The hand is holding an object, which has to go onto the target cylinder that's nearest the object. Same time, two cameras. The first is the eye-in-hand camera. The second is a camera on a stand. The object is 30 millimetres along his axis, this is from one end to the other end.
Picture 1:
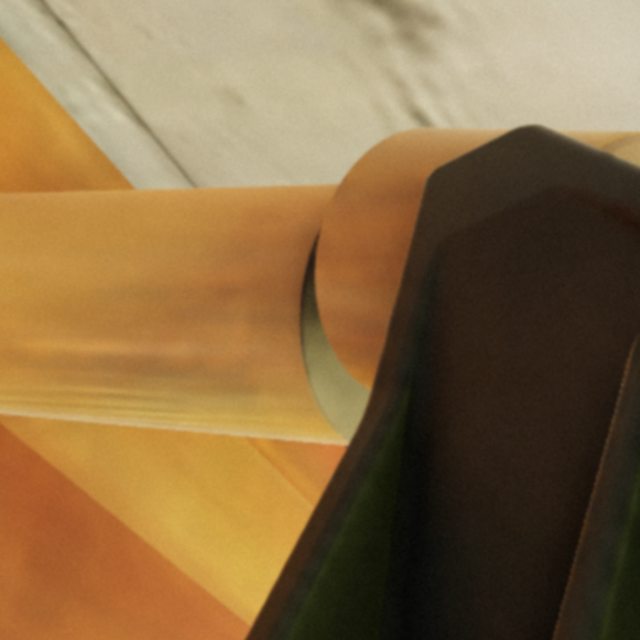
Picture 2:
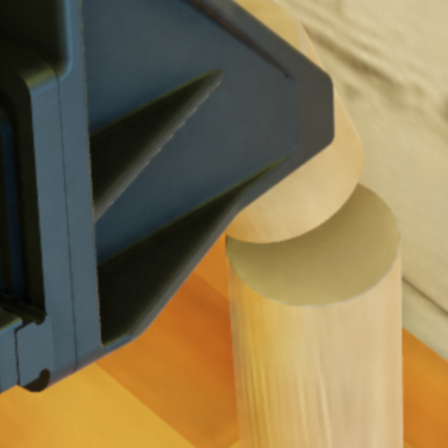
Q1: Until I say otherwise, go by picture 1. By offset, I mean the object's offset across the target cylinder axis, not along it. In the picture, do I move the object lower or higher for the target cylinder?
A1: Move it lower in the picture.
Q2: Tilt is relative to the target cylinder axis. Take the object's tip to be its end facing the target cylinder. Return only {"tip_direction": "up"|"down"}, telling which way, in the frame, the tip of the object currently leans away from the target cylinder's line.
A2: {"tip_direction": "up"}
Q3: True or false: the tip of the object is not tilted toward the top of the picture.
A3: False
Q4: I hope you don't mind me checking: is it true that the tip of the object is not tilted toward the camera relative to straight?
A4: Yes
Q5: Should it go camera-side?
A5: No.
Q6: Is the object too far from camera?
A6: No
